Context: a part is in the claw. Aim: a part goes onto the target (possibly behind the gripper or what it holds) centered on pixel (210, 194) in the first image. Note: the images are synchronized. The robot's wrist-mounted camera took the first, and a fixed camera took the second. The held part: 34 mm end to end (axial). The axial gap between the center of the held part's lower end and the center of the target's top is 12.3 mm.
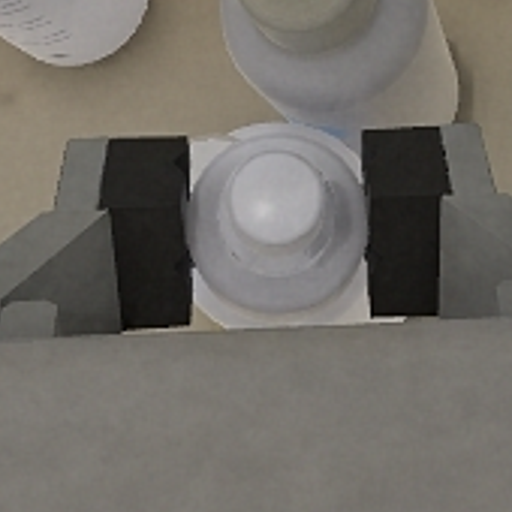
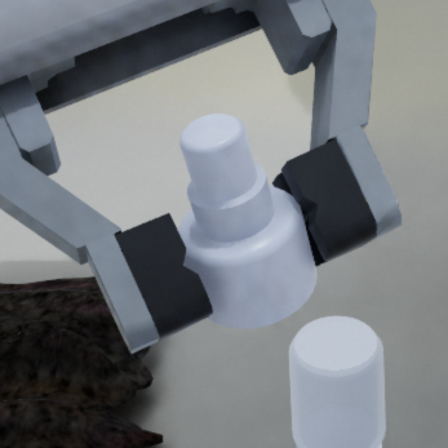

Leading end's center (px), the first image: (278, 237)
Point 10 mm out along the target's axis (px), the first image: (193, 185)
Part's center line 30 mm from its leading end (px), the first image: (276, 201)
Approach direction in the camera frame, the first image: [0.13, 0.23, 0.96]
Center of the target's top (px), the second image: (335, 342)
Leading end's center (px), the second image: (256, 284)
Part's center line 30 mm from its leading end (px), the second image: (216, 149)
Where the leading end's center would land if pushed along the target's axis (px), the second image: (261, 337)
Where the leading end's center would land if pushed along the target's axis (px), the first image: (295, 245)
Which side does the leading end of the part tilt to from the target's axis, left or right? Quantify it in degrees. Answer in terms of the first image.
Left, 10°
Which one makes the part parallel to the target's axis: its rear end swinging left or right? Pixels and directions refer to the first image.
Left
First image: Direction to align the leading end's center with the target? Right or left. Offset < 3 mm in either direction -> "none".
Left
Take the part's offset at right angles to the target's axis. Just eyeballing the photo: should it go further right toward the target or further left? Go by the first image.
It should go further left.
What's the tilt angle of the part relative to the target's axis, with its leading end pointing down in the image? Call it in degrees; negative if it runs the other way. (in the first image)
2
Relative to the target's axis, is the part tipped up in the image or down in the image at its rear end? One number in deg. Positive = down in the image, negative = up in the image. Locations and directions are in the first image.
-2
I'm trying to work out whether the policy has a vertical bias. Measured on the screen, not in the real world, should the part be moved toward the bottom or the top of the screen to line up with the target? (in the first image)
Top
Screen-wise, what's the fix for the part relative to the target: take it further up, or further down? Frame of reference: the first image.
Take it further up on the screen.
